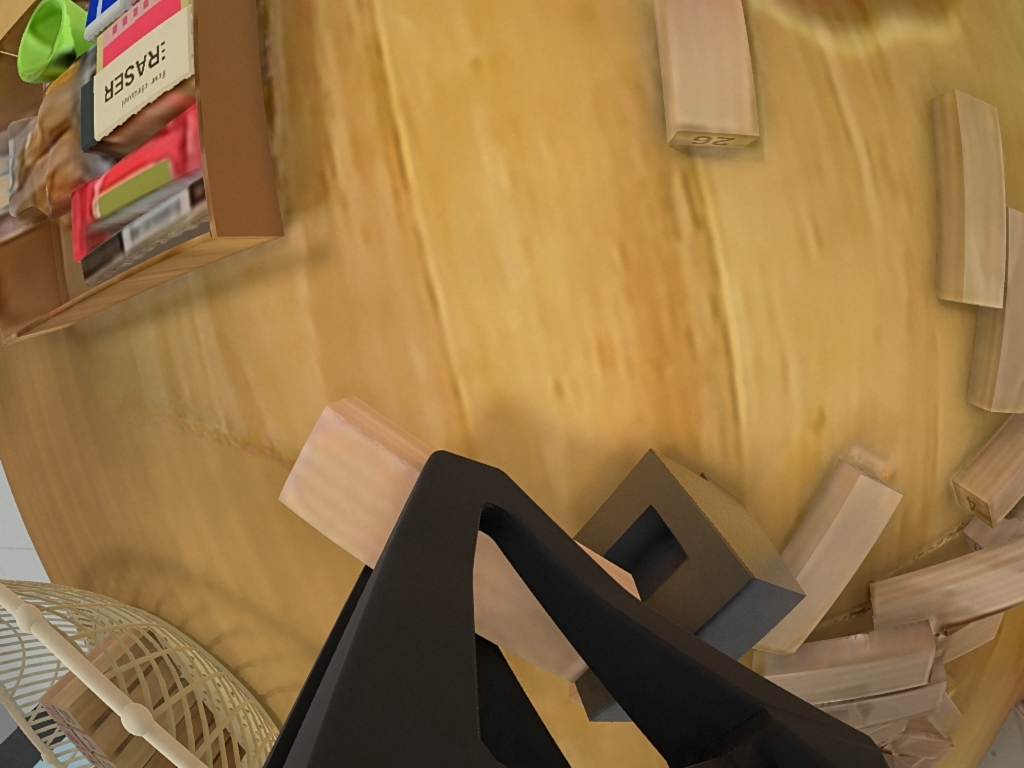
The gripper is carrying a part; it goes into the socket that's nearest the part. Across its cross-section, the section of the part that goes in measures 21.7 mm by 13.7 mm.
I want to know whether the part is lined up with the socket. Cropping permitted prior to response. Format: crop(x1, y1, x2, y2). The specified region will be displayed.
crop(260, 168, 860, 768)
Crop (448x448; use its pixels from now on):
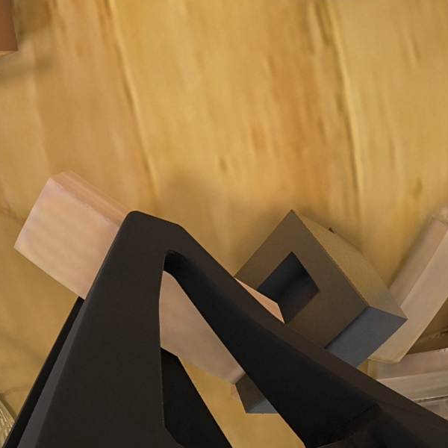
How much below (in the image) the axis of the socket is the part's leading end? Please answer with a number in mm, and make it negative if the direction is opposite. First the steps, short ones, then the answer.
Leading end at (257, 344), socket at (276, 300)
Gap along the axis ≈ 9.8 mm
Pushed straight in, it lands at (280, 348)
Its miss has a component of 46.5 px toward the bottom of the picture
Scale that way ≈ 3.39 px/mm
Offset = 46.5 / 3.39 = 13.7 mm
Answer: 13.7
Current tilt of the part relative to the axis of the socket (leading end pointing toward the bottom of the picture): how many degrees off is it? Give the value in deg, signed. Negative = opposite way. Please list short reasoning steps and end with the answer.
Leading end at (257, 344)
50 mm back along its center line: (93, 244)
If it were straight, that would be at (78, 296)
The difference has a component of 52.5 px toward the top of the picture
At about 4.44 px/mm, that's 52.5 / 4.44 = 11.8 mm
Its rear end leans asin(11.8 / 50) = 14° that way, so its leading end points toward the bottom of the picture
Answer: 14
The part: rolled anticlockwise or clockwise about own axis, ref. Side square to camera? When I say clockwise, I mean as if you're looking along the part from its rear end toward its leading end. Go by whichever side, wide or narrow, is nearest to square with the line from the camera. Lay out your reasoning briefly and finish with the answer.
Across its leading end, its midline runs from (233, 370) to (282, 315)
Square to the camera, that would run from (236, 378) to (277, 310)
So it's rolled about 26° clockwise
Answer: Clockwise
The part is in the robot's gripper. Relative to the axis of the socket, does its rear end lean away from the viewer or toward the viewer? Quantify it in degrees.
Away, 22 degrees
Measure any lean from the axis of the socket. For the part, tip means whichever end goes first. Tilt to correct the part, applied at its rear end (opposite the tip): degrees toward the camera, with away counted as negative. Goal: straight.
22°
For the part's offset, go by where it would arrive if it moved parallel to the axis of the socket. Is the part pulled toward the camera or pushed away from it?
pulled
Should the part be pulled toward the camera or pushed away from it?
pushed
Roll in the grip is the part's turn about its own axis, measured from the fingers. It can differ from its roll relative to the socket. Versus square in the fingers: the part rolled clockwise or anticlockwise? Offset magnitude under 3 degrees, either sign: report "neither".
Anticlockwise
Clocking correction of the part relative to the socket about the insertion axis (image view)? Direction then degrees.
CW 8 deg
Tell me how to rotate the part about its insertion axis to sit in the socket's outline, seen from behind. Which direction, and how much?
Clockwise, 8 degrees
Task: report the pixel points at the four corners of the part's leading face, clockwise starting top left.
(278, 303), (287, 328), (234, 385), (232, 356)
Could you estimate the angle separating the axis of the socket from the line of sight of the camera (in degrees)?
43 degrees
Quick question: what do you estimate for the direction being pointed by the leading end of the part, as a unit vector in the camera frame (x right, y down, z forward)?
[0.83, 0.55, 0.00]
